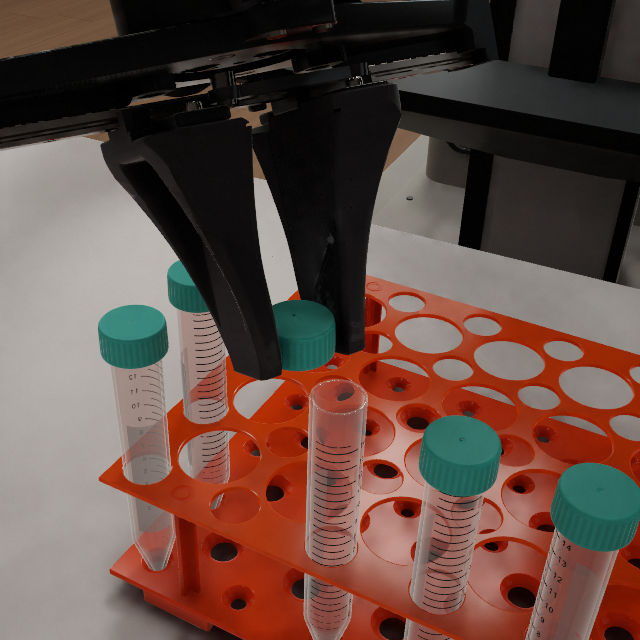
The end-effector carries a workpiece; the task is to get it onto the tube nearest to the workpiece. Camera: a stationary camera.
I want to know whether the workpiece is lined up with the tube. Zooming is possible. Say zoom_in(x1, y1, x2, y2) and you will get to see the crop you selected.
zoom_in(170, 280, 430, 540)
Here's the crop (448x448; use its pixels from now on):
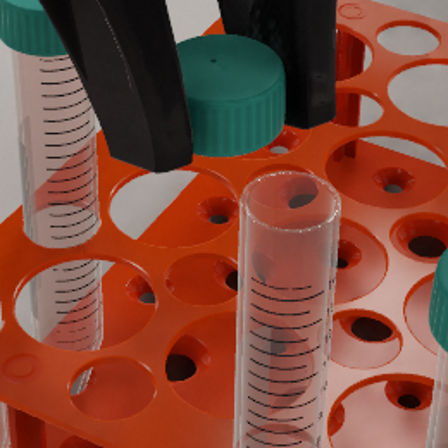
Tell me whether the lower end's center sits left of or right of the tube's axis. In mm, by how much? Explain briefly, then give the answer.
Lower end at (220, 119), tube at (290, 201)
Gap along the axis ≈ 9.4 mm
Pushed straight on, it lands at (219, 164)
Its miss has a component of 72.7 px left
Scale that way ≈ 5.98 px/mm
Offset = 72.7 / 5.98 = 12.2 mm
=> 12.2 mm left
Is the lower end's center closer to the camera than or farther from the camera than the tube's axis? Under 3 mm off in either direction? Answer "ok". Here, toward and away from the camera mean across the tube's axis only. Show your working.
Lower end at (220, 119), tube at (290, 201)
Gap along the axis ≈ 9.4 mm
Pushed straight on, it lands at (219, 164)
Its miss has a component of 34.8 px farther from the camera
Scale that way ≈ 3.73 px/mm
Offset = 34.8 / 3.73 = 9.3 mm
=> Farther
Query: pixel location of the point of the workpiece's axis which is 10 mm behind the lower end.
(220, 69)
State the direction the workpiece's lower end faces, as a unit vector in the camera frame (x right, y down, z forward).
[-0.01, 0.83, 0.55]
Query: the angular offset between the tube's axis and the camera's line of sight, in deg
51
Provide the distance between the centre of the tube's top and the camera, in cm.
25.3 cm
